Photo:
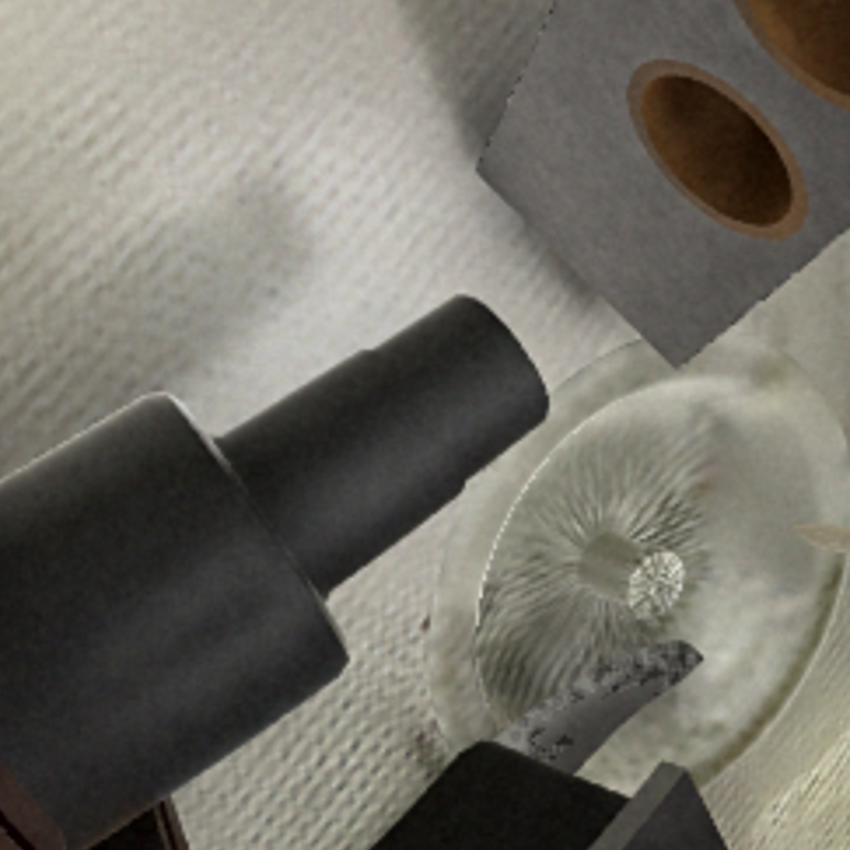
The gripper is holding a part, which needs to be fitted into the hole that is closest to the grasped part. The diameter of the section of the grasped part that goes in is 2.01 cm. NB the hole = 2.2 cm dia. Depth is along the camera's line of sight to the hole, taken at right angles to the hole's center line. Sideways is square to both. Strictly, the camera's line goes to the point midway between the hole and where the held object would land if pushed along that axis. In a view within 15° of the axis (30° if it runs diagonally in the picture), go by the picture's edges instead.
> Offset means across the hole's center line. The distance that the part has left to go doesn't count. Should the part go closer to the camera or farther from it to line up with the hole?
Closer
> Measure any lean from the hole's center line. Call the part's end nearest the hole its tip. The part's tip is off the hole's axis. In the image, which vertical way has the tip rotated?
Down
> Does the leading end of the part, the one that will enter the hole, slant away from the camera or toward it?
toward
